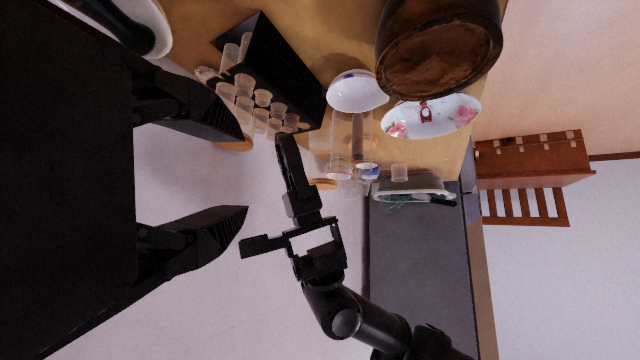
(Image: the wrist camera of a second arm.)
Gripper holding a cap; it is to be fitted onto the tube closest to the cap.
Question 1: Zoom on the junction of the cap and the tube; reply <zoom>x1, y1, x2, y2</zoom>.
<zoom>220, 80, 320, 180</zoom>
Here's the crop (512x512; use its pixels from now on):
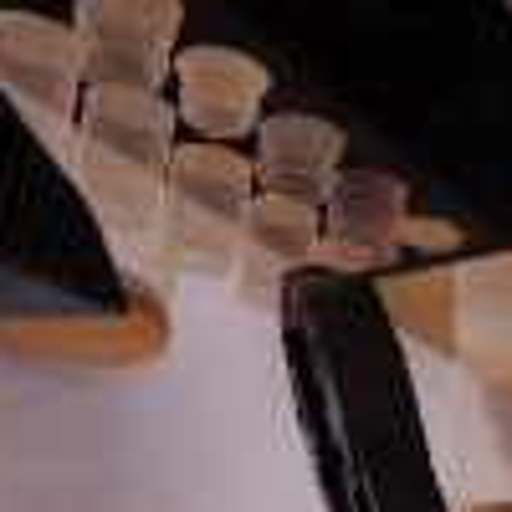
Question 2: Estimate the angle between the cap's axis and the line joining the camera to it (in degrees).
67°
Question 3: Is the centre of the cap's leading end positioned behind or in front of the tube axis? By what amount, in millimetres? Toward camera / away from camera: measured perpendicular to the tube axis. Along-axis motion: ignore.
Hard to tell from this view: somewhere between 11.0 mm in front and 7.0 mm behind. I'd look again from closer, or from another side.
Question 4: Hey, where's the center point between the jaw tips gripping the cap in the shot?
(317, 289)
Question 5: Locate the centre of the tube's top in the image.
(361, 254)
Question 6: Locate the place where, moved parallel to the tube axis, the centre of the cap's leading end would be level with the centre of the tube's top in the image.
(323, 249)
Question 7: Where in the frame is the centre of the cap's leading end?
(320, 282)
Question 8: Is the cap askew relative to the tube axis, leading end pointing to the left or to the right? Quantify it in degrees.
left, 3°
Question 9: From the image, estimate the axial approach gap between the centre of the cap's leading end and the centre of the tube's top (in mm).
13.6 mm
